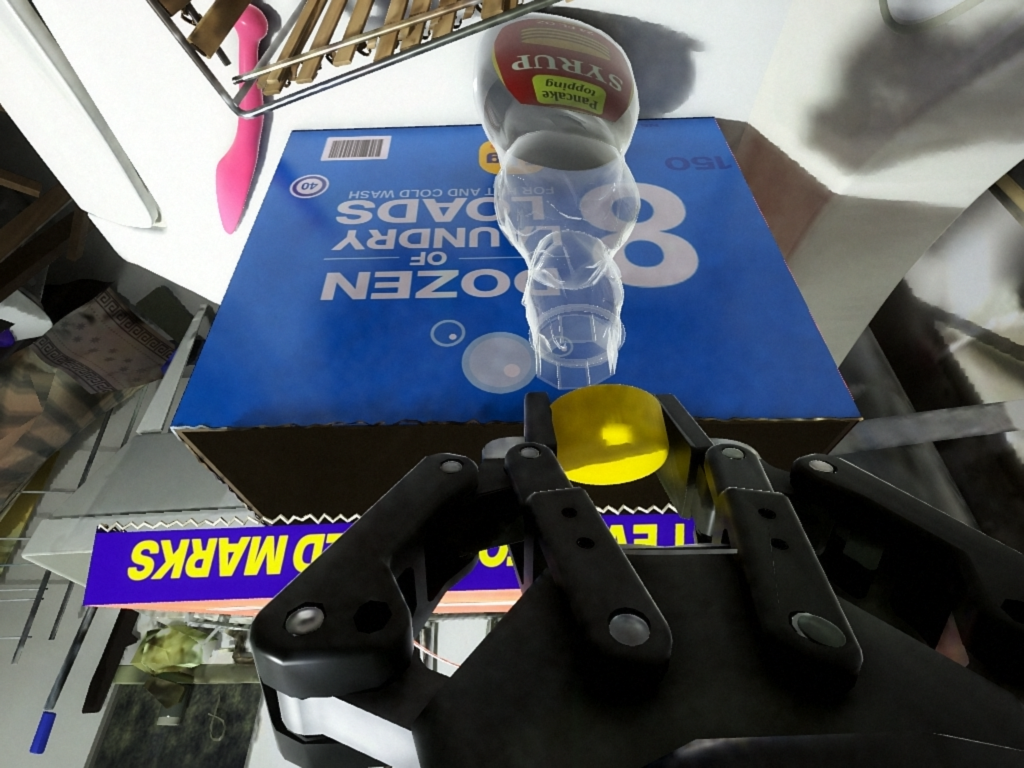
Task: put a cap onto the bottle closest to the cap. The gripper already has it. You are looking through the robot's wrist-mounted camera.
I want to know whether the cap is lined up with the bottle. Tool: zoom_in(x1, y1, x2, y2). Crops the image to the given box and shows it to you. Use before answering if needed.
zoom_in(470, 210, 750, 490)
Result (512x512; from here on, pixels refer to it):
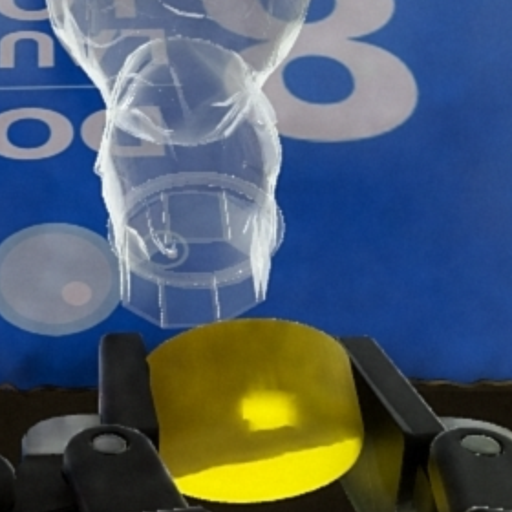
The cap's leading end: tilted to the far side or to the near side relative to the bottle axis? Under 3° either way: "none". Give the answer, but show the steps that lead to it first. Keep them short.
Leading end at [242, 376]
10 mm back along its center line: [249, 429]
If it were straight, that would be at [248, 428]
The difference has a component of 0.2 px to the far side
At about 3.06 px/mm, that's 0.2 / 3.06 = 0.1 mm
Its back end leans asin(0.1 / 10) = 1° that way, so its leading end points to the near side
So: none
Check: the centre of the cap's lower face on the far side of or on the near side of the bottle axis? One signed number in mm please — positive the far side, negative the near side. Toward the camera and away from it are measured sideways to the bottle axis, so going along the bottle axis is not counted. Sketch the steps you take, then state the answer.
Leading end at [242, 376], bottle at [194, 285]
Gap along the axis ≈ 29.5 mm
Pushed straight on, it lands at [225, 241]
Its miss has a component of 40.4 px to the near side
Scale that way ≈ 3.3 px/mm
Offset = 40.4 / 3.3 = 12.2 mm
So: -12.2
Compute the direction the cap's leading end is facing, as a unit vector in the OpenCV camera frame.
[-0.02, -0.81, 0.58]
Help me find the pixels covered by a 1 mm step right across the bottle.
5.2
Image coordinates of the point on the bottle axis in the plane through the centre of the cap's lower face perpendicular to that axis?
[207, 416]
